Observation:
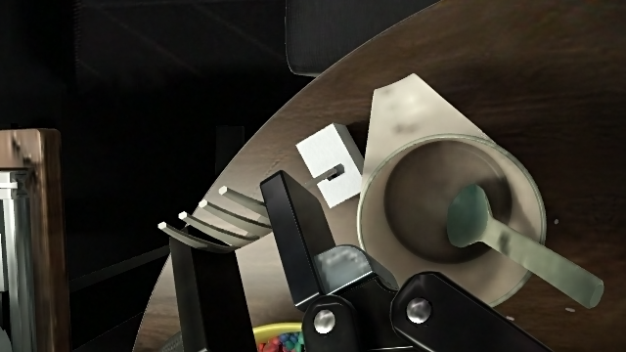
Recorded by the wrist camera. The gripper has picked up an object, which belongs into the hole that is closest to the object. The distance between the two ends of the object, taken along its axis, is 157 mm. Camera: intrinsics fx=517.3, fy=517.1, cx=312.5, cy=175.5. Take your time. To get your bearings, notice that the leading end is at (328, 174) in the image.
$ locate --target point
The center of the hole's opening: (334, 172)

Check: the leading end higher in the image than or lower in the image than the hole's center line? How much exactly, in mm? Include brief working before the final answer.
Leading end at (328, 174), hole at (334, 172)
Gap along the axis ≈ 28.4 mm
Pushed straight in, it lands at (339, 171)
Its miss has a component of 0.8 px up in the image
Scale that way ≈ 1.73 px/mm
Offset = 0.8 / 1.73 = 0.5 mm
Answer: 0.5 mm higher
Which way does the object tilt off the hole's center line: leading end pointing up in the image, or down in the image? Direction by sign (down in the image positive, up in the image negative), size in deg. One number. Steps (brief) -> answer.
Leading end at (328, 174)
50 mm back along its center line: (308, 186)
If it were straight, that would be at (304, 180)
The difference has a component of 5.8 px down in the image
At about 2.32 px/mm, that's 5.8 / 2.32 = 2.5 mm
Its rear end leans asin(2.5 / 50) = 3° that way, so its leading end points up in the image
Answer: -3
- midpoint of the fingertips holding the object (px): (244, 216)
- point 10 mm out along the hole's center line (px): (331, 173)
